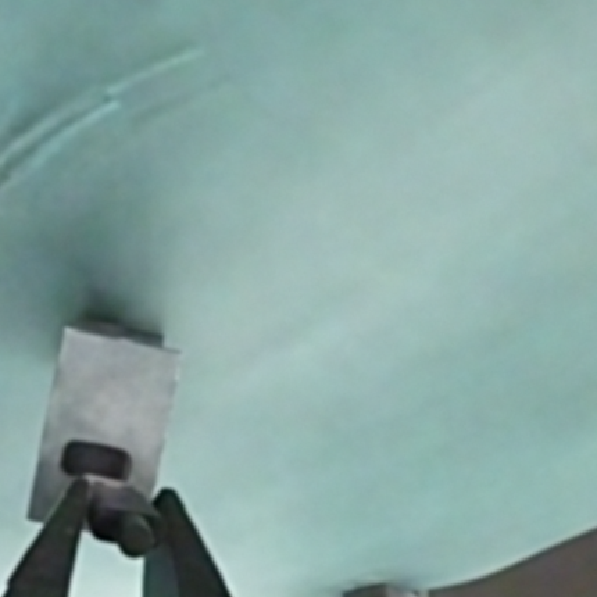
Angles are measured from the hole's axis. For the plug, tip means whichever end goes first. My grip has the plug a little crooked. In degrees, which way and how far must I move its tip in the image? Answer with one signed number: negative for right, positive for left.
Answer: -6°
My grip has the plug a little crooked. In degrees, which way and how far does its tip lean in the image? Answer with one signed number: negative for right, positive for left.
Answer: 6°
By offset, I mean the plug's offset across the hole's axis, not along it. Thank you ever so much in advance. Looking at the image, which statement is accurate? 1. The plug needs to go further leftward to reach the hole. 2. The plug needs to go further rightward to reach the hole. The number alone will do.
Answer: 1
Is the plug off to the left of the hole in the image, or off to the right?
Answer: It's off to the right.
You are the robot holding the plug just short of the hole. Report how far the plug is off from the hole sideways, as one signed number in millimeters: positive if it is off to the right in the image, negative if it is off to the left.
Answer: +2.5 mm
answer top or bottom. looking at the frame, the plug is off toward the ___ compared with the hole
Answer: bottom
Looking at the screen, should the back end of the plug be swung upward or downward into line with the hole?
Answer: upward
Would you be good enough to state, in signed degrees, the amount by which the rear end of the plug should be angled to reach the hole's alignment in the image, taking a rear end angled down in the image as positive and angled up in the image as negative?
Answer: -12°
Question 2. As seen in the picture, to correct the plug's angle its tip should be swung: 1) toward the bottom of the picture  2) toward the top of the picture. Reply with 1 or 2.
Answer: 1
